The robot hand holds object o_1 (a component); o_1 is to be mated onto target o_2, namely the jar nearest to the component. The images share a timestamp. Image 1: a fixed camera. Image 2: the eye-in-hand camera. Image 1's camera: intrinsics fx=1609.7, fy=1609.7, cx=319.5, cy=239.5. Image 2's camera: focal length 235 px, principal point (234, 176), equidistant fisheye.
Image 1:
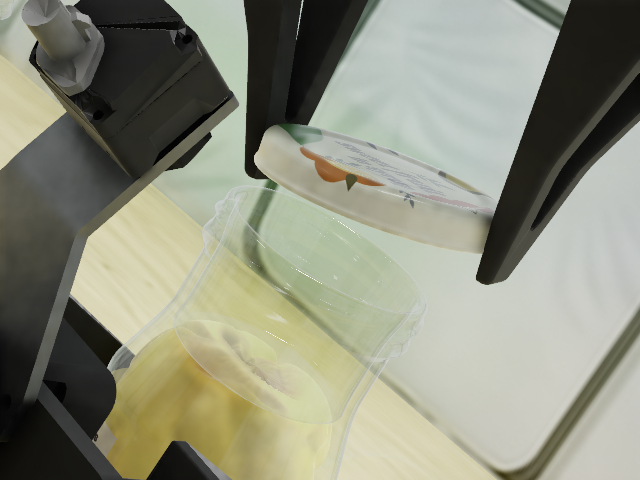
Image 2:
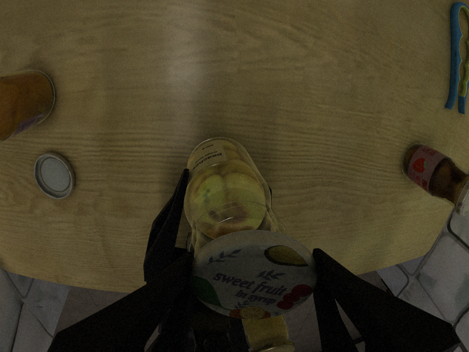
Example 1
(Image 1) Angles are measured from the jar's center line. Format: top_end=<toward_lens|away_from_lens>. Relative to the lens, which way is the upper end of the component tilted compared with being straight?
top_end=away_from_lens
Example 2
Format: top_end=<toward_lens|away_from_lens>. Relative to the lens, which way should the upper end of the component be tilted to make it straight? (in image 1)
top_end=toward_lens
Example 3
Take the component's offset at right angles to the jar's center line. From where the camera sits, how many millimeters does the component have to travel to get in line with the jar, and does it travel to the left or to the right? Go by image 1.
3.5 mm, to the left
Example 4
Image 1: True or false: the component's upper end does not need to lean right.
false
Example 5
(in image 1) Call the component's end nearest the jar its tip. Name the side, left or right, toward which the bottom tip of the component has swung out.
right
